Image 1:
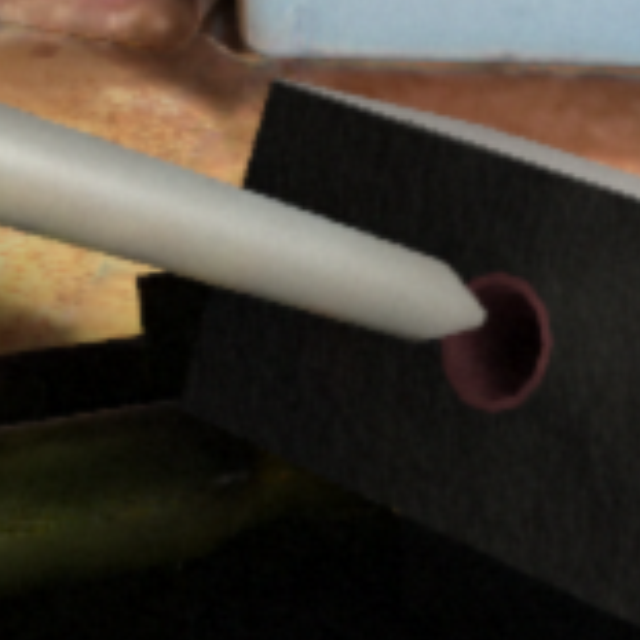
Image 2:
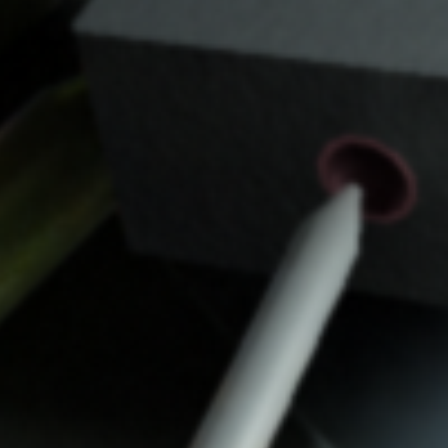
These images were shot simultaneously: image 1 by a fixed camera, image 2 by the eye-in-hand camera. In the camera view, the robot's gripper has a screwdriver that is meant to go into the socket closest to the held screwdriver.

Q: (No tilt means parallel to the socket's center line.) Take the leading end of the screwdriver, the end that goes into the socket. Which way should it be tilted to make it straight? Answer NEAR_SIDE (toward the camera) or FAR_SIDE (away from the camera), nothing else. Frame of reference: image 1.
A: NEAR_SIDE
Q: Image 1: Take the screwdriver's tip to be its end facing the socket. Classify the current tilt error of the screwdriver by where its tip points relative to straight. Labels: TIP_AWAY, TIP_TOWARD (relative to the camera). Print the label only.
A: TIP_AWAY
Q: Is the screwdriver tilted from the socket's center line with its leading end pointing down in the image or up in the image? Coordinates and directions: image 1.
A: Down
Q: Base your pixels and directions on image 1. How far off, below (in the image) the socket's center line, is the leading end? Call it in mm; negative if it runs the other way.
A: -2
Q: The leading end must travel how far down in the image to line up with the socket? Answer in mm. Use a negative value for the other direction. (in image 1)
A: 2
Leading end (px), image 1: (474, 316)
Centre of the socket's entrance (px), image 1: (495, 341)
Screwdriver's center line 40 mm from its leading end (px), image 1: (144, 202)
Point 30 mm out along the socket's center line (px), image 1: (187, 311)
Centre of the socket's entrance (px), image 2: (366, 179)
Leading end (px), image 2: (351, 191)
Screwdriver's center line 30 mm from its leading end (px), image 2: (251, 393)
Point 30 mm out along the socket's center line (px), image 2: (217, 407)
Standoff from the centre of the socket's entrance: 4 mm
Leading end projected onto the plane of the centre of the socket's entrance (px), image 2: (369, 165)
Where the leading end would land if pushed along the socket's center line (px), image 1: (506, 319)
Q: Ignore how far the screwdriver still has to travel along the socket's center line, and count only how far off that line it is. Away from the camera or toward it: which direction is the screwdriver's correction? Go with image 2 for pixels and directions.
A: Away from the camera.
